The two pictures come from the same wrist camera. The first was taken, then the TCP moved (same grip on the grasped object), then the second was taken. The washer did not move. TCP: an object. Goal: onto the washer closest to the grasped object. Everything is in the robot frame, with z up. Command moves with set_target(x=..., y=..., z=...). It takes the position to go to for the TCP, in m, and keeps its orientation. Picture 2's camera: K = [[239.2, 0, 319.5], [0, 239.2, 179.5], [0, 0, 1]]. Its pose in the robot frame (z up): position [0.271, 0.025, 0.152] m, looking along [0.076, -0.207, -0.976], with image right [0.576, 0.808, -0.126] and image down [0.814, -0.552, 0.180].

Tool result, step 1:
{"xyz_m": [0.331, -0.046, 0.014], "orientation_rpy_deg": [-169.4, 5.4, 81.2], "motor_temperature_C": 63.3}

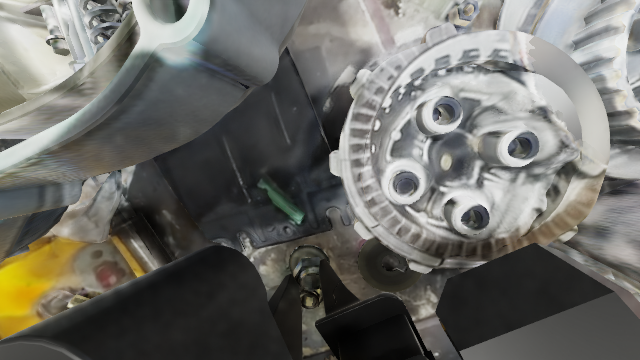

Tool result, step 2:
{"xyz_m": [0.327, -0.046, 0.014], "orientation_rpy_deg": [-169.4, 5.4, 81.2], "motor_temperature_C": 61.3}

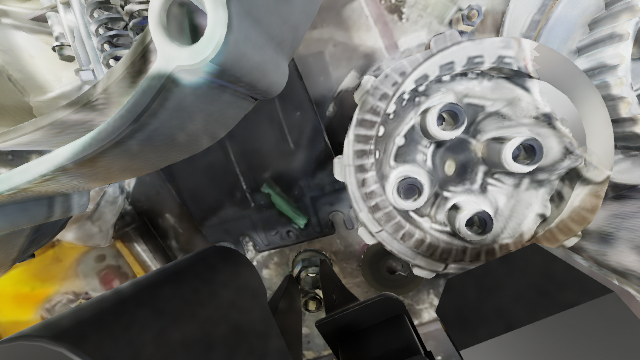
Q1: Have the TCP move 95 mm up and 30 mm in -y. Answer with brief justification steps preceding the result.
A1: Now at [0.327, -0.046, 0.014]
Move by [0.000, -0.030, 0.095]
x: 0.327 + 0.000 = 0.327
y: -0.046 - 0.030 = -0.076
z: 0.014 + 0.095 = 0.109
So: set_target(x=0.327, y=-0.076, z=0.109)
